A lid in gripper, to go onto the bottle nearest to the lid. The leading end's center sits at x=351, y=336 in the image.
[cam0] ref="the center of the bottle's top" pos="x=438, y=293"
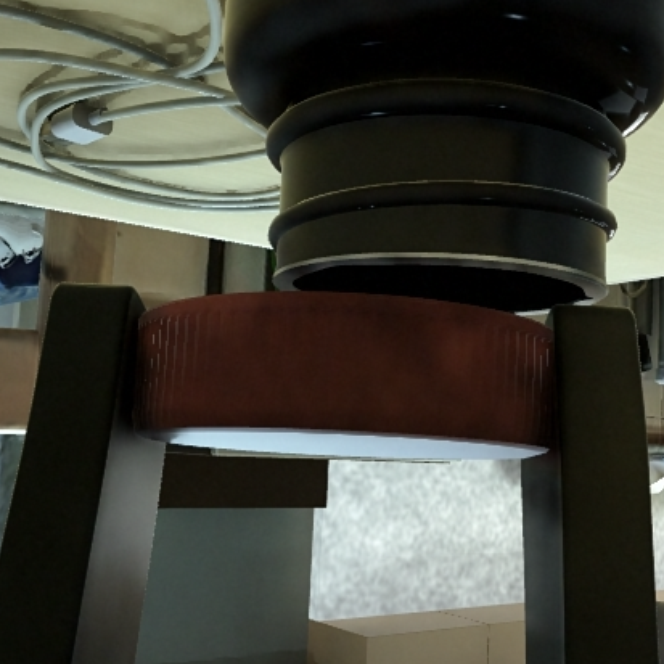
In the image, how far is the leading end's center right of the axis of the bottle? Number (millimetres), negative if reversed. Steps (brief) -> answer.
Leading end at x=351, y=336, bottle at x=438, y=293
Gap along the axis ≈ 5.6 mm
Pushed straight on, it lands at x=354, y=281
Its miss has a component of 84.3 px left
Scale that way ≈ 9.76 px/mm
Offset = 84.3 / 9.76 = 8.6 mm
Final answer: -8.6
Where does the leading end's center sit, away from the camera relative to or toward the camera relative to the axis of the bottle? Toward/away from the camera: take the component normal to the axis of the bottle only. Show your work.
Leading end at x=351, y=336, bottle at x=438, y=293
Gap along the axis ≈ 5.6 mm
Pushed straight on, it lands at x=354, y=281
Its miss has a component of 9.2 px toward the camera
Scale that way ≈ 1.66 px/mm
Offset = 9.2 / 1.66 = 5.5 mm
Final answer: toward
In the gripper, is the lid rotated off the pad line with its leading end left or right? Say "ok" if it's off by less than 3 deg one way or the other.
ok
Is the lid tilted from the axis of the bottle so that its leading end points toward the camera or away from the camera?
away
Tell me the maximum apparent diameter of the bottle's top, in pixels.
336
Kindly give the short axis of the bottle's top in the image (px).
57
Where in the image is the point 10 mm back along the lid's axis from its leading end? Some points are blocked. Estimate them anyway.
x=346, y=437
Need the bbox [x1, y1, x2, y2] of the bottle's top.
[273, 260, 609, 317]
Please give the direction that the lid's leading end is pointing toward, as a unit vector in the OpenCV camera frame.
[0.04, -0.99, 0.14]
